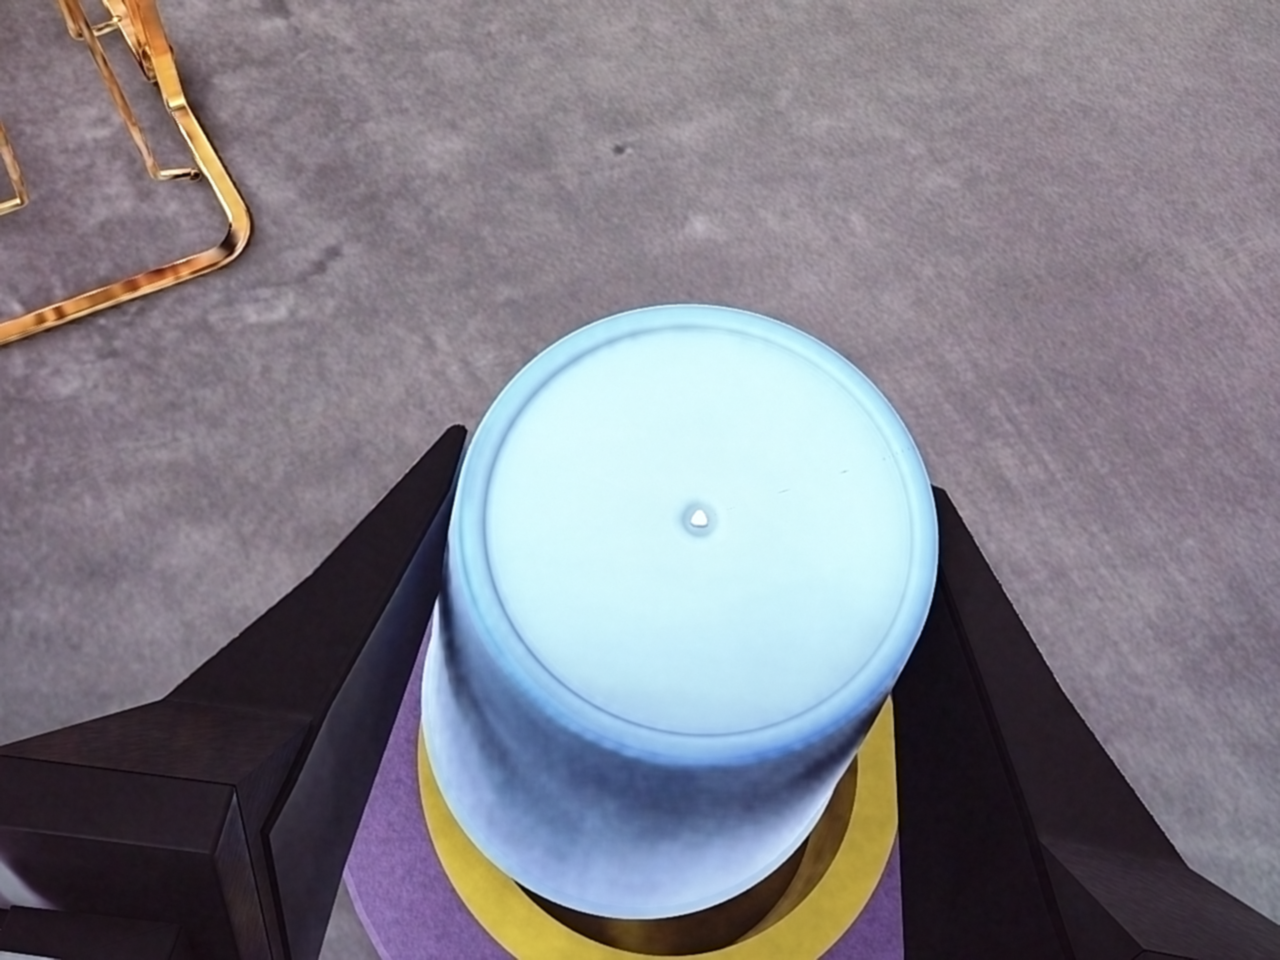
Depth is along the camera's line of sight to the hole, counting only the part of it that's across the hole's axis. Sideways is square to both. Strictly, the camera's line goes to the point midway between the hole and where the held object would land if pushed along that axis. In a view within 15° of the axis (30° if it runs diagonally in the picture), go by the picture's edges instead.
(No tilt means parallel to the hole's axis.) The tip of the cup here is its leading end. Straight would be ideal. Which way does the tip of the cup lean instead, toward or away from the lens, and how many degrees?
Away from the lens, 6°
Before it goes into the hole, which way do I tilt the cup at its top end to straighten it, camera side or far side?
Far side
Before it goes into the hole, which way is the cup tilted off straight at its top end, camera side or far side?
Camera side
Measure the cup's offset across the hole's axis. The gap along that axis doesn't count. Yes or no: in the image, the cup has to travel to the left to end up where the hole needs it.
No
